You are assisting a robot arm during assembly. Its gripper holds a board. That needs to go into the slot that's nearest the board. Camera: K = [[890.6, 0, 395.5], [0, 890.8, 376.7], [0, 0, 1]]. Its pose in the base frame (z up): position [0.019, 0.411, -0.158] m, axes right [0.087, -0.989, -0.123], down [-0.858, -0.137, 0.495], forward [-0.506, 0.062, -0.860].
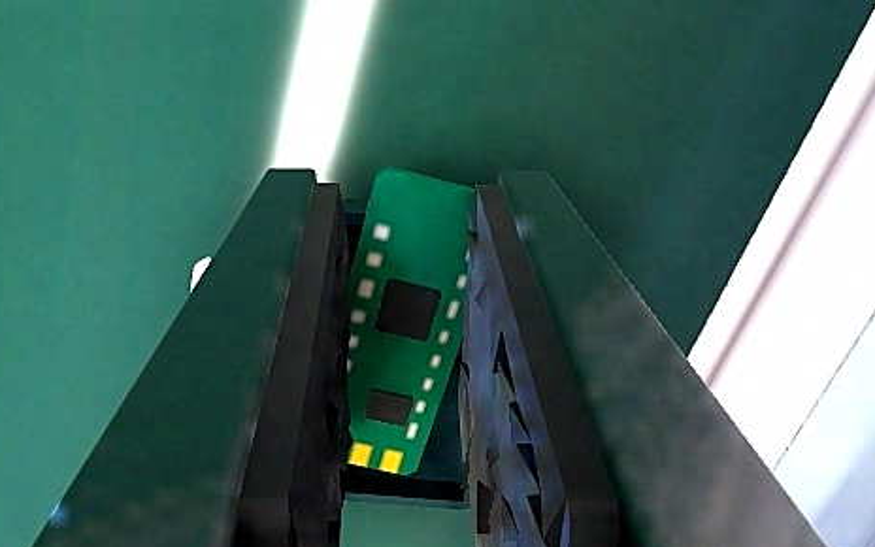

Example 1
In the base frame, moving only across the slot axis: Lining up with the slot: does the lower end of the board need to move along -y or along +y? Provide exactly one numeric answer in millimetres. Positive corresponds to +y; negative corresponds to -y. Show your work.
Move right ≈ 1.8 mm, along [-0.12, -0.99, 0.00]
Move to the far side ≈ 7.8 mm, along [-0.99, 0.12, 0.00]
y: 1.8 × -0.99 + 7.8 × 0.12 = -0.8 mm
Answer: -0.8

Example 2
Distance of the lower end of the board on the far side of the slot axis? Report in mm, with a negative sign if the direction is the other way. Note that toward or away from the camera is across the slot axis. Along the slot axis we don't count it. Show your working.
Leading end at (398, 331), slot at (407, 373)
Gap along the axis ≈ 6.5 mm
Pushed straight in, it lands at (406, 300)
Its miss has a component of 70.5 px to the near side
Scale that way ≈ 9.04 px/mm
Offset = 70.5 / 9.04 = 7.8 mm
Answer: -7.8

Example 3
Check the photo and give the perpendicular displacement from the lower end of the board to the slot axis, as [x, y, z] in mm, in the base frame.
[-8.0, -0.8, 0.0]

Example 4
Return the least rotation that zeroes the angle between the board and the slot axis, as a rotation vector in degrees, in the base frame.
[-7, 0, 0]

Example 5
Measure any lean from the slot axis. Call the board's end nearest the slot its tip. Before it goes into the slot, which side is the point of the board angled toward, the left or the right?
It's angled toward the left.

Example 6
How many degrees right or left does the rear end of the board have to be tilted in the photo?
7° left.
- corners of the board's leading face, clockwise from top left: (378, 163), (508, 197), (414, 470), (303, 446)
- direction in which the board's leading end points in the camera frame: [-0.01, -0.50, 0.86]
